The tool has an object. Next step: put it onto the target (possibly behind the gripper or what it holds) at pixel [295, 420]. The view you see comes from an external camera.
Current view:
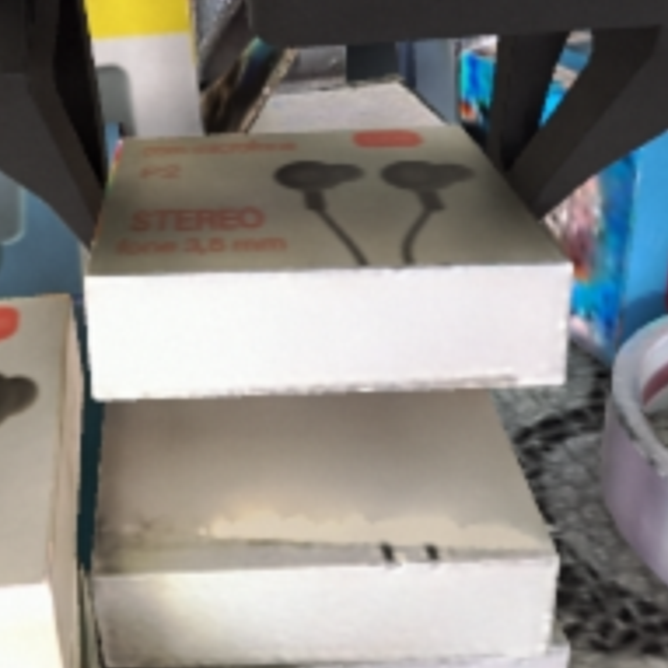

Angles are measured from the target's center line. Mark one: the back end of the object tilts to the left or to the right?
right

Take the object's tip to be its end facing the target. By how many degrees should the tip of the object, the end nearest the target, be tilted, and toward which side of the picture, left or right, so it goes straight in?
2° to the right

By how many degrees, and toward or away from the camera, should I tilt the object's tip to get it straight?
8 degrees, away from the camera.

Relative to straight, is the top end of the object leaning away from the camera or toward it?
It leans 8 degrees away from the camera.

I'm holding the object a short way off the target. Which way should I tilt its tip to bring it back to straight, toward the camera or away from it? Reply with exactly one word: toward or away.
away

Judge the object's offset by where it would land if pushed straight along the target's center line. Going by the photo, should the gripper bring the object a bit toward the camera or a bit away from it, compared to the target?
A bit toward the camera, 15.2 mm.

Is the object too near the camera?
No

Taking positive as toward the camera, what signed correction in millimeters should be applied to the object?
+15.2 mm

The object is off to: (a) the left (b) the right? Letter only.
b
